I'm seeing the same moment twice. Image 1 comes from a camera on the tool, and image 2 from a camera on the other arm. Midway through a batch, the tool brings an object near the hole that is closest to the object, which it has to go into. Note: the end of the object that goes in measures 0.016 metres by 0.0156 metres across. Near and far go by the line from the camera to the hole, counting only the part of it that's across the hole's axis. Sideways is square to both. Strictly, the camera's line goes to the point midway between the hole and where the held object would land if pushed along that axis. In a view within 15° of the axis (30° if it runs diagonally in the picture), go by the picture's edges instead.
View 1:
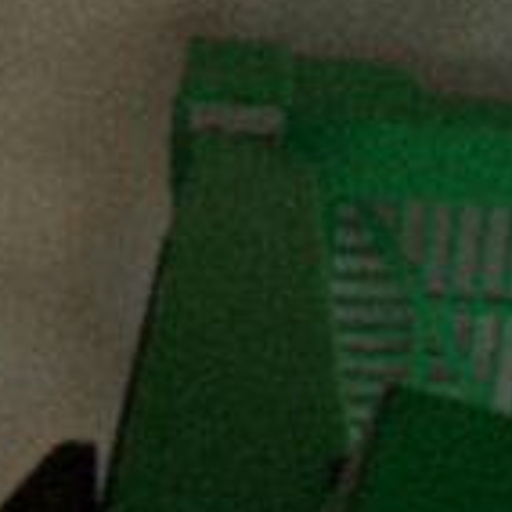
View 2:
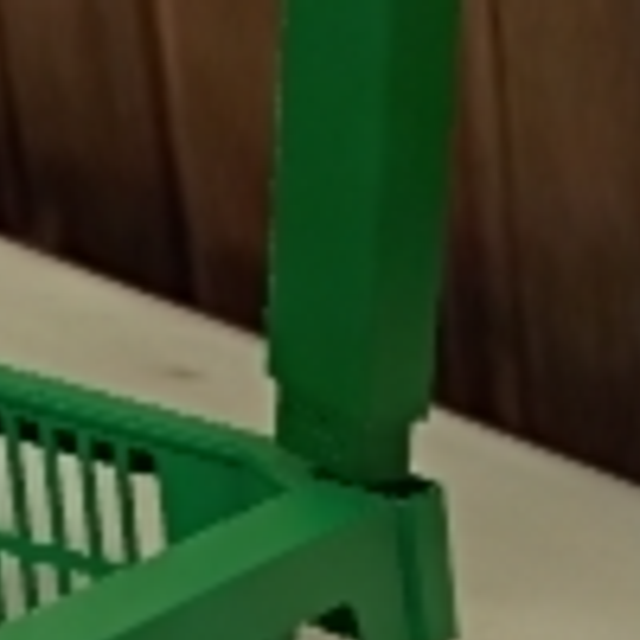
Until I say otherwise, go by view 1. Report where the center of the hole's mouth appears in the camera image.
(230, 151)

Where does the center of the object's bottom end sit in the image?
(241, 183)

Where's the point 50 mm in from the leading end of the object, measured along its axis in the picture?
(234, 292)

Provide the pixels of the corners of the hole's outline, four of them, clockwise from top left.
(181, 100), (284, 107), (278, 201), (177, 194)

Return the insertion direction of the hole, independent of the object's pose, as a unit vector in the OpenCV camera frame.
[0.03, -0.32, 0.95]

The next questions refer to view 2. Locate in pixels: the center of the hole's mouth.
(372, 478)

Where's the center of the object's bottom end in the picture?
(340, 460)

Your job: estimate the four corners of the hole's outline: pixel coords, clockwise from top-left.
(306, 474), (343, 456), (437, 482), (402, 499)

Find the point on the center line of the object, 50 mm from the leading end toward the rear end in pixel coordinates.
(359, 157)

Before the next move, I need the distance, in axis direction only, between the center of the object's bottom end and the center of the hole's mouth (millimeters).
2.0 mm

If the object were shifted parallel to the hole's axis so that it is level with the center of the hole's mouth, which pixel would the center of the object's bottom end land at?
(341, 473)

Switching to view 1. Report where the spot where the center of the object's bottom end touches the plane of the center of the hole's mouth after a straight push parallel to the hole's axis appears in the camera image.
(241, 177)

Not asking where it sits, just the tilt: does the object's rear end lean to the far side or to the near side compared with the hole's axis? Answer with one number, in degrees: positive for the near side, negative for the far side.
11

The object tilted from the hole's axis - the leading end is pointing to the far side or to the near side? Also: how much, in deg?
far side, 11°

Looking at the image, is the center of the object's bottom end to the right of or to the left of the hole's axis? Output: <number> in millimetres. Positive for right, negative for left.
2.1

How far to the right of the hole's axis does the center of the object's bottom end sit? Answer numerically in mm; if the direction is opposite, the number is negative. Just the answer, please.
2.1

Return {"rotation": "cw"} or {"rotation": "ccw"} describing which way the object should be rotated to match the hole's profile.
{"rotation": "ccw"}

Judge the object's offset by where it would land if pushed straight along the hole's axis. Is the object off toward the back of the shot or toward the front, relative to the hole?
Toward the back

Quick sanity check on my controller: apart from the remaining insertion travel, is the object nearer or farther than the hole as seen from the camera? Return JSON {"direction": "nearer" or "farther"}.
{"direction": "farther"}

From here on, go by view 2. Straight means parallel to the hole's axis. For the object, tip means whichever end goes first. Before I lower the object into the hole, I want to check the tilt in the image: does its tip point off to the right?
No

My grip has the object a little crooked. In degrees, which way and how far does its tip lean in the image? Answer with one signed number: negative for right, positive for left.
10°
